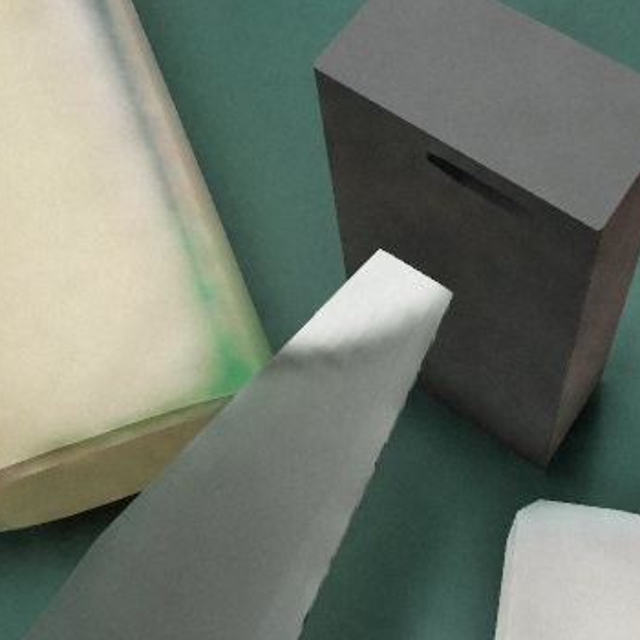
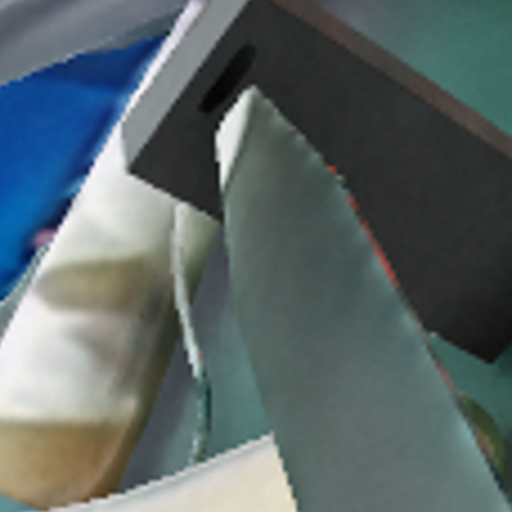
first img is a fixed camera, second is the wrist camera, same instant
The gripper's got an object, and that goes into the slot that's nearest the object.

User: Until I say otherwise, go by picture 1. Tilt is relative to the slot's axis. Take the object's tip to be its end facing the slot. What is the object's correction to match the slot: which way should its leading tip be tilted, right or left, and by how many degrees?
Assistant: Right, 4 degrees

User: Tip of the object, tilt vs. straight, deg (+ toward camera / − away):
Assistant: 2°

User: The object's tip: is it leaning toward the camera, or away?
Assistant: toward
